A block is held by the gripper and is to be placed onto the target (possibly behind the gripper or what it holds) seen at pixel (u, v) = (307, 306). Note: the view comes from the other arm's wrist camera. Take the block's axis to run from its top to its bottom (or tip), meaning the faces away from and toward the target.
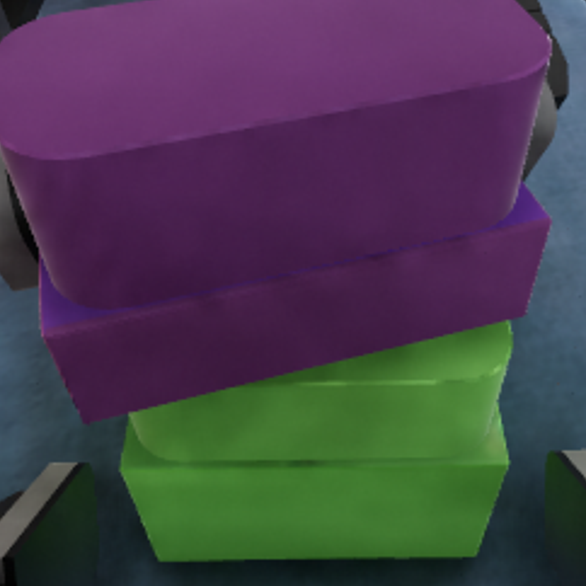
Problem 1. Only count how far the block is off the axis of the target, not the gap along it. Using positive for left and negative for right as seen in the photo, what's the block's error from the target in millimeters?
+2.7 mm
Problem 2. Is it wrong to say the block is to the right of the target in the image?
Yes
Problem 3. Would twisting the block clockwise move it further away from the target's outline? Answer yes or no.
No
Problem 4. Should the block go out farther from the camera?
No
